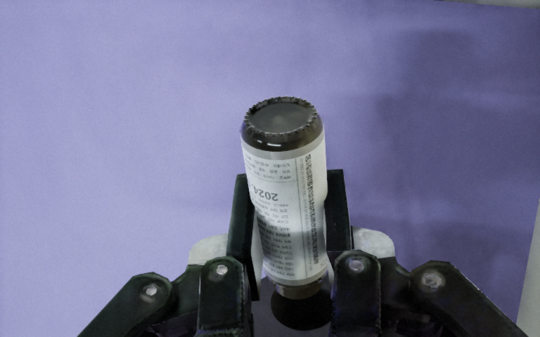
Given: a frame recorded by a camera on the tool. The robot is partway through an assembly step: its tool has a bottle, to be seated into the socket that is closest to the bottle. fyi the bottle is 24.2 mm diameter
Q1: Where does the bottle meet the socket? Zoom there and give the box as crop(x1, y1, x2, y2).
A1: crop(90, 37, 390, 337)
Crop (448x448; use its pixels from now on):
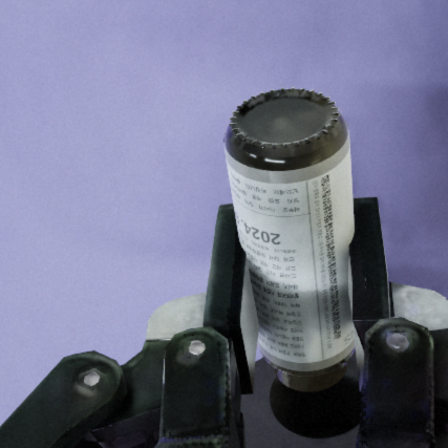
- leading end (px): (310,361)
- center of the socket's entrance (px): (321,393)
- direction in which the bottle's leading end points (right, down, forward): [0.10, 0.78, 0.61]
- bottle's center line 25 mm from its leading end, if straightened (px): (300,288)
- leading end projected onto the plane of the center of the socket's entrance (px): (319,423)
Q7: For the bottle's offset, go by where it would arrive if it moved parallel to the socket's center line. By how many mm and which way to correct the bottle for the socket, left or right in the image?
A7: 1.5 mm right
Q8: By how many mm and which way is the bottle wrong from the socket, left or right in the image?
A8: 1.5 mm left
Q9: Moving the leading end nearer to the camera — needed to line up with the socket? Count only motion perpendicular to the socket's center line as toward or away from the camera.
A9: no
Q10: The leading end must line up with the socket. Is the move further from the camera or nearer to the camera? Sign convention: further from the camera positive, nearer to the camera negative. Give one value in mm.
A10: 9.4
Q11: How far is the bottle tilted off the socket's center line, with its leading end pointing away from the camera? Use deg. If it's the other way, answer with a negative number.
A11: -1
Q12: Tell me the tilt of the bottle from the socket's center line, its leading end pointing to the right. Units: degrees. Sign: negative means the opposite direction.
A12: -1
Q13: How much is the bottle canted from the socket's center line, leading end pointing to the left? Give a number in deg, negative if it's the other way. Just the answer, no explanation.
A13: 1
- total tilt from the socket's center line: 1 degree
